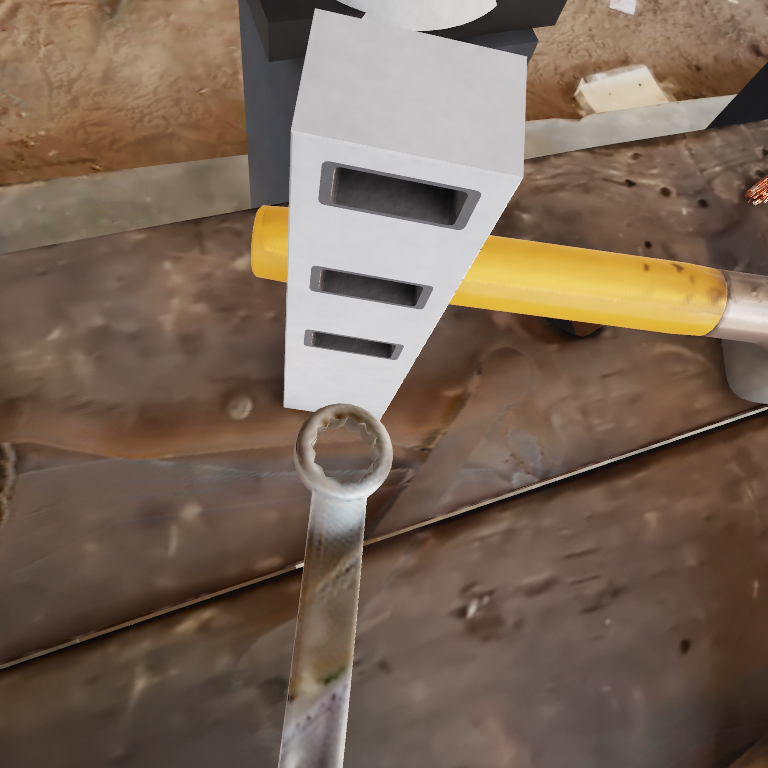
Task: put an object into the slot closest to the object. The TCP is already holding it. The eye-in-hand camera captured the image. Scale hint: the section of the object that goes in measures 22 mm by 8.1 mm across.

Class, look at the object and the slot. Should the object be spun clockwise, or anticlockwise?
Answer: anticlockwise

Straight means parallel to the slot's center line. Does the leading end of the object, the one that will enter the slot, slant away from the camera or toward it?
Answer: away

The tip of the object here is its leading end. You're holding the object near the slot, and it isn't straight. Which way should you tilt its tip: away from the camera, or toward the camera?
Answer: toward

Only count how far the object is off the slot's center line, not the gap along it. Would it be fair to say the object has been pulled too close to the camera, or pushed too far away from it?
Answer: pushed

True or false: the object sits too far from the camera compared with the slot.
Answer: True

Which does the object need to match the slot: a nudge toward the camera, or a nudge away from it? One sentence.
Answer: It needs a nudge toward the camera.

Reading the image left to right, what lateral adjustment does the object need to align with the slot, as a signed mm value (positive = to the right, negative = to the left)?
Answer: +1.7 mm

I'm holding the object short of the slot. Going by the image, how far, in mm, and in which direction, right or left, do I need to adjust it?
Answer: 1.7 mm, right
